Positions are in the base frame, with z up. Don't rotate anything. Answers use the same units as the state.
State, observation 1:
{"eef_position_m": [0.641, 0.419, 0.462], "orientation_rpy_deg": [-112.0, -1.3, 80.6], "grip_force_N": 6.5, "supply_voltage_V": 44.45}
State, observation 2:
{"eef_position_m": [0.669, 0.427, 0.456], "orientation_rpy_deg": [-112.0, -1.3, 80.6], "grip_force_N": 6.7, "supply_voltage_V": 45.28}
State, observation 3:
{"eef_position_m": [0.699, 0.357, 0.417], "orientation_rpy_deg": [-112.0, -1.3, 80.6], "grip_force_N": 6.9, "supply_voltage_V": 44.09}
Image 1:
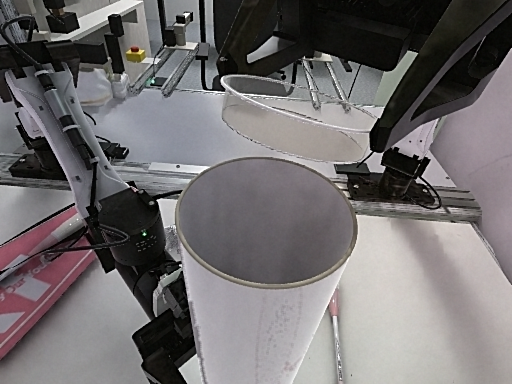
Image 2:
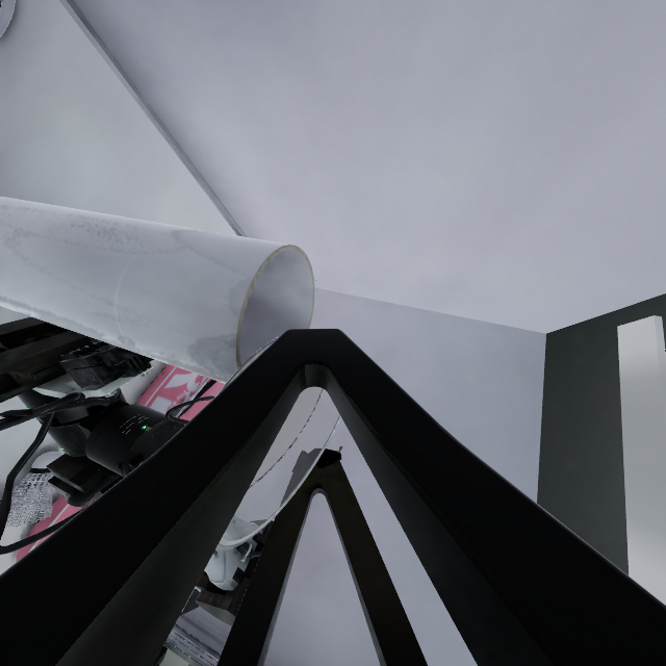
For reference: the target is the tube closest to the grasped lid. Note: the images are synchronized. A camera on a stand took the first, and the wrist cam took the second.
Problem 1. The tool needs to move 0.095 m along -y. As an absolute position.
[0.699, 0.262, 0.417]

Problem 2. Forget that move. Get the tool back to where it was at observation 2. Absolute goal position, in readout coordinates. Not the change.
[0.669, 0.427, 0.456]
